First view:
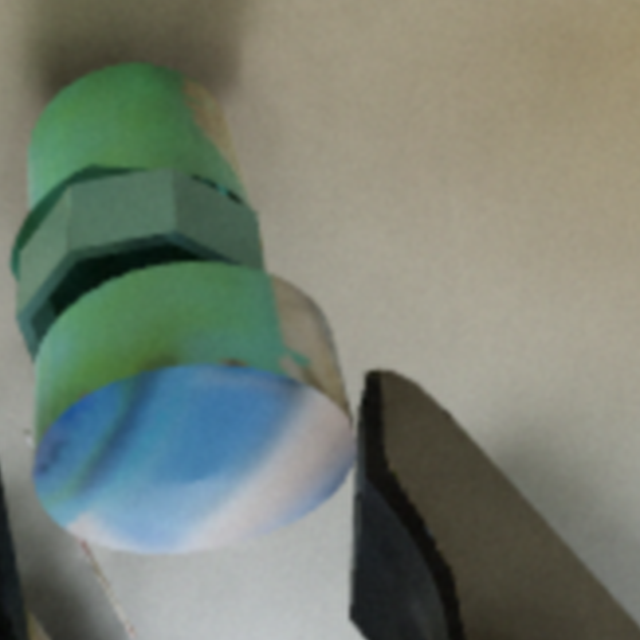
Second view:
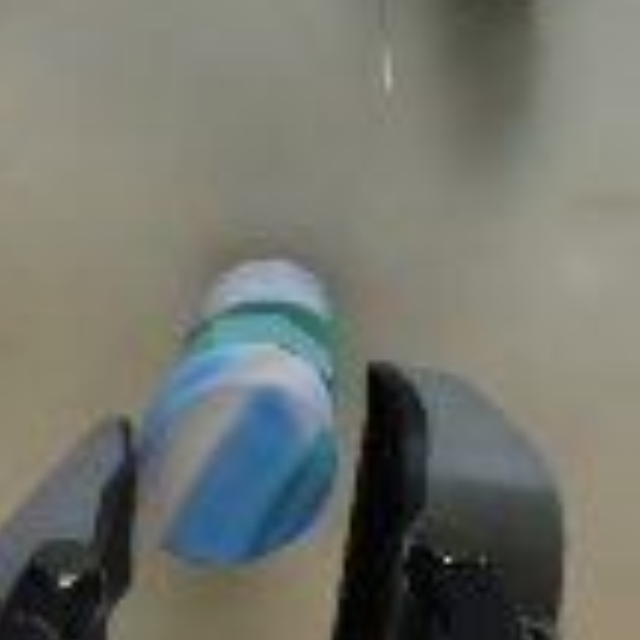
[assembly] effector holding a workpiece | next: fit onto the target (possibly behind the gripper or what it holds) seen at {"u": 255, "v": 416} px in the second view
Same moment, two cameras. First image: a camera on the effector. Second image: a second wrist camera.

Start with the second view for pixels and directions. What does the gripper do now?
Tilt the workpiece's back end 2.9 deg further from the camera, pivoting on its leading end. Move the workpiece 3 mm to the right and 1 mm further from the camera. Then guide it straight on.
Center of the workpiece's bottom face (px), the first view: [181, 371]
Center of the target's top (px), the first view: [148, 336]
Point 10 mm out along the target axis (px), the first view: [150, 405]
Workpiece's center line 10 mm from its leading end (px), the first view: [184, 447]
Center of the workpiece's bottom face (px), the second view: [235, 431]
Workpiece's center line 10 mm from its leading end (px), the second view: [237, 462]
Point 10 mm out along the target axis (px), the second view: [256, 449]
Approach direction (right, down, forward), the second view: [0.00, -0.38, 0.92]
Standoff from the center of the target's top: 5 mm
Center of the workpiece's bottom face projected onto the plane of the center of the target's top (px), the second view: [235, 414]
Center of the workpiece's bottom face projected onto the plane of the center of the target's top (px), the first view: [179, 335]
